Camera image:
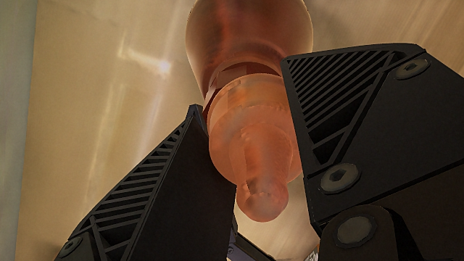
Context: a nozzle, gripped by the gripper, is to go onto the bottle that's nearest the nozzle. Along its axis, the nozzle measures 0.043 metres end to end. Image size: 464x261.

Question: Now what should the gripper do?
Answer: Move the nozzle 5.7 mm left. Then guide it straight on.
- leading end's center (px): (259, 121)
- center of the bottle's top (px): (241, 117)
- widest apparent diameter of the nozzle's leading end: 104 px
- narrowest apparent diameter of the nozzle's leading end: 92 px
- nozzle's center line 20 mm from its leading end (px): (261, 155)
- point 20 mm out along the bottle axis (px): (240, 152)
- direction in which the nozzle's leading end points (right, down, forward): [0.04, -0.47, 0.88]
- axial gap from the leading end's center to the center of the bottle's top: 2.8 mm
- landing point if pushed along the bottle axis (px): (259, 117)
